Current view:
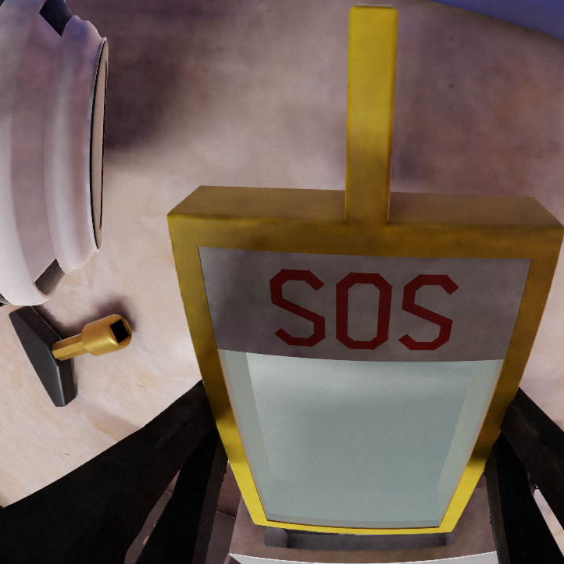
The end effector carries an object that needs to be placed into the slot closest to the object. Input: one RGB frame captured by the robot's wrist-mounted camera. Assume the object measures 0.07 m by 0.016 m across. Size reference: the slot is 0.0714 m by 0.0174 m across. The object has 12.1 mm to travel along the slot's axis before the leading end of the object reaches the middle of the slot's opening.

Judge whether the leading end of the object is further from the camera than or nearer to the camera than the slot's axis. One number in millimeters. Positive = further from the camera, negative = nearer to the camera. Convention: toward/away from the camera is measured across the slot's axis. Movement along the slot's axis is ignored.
2.2
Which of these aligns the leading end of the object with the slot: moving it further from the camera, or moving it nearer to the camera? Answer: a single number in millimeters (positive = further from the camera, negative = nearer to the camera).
-2.2
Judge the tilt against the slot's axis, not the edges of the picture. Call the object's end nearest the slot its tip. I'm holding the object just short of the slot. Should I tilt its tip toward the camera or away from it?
Away from the camera.
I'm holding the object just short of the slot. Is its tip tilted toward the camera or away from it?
Toward the camera.
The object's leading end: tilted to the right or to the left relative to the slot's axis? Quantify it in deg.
left, 8 degrees
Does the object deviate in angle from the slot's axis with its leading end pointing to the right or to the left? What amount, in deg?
left, 8 degrees
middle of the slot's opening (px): [357, 530]
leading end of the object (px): [353, 516]
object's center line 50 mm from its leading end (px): [357, 443]
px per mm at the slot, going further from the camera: 2.3
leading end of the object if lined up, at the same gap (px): [354, 521]
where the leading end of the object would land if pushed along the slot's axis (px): [357, 525]
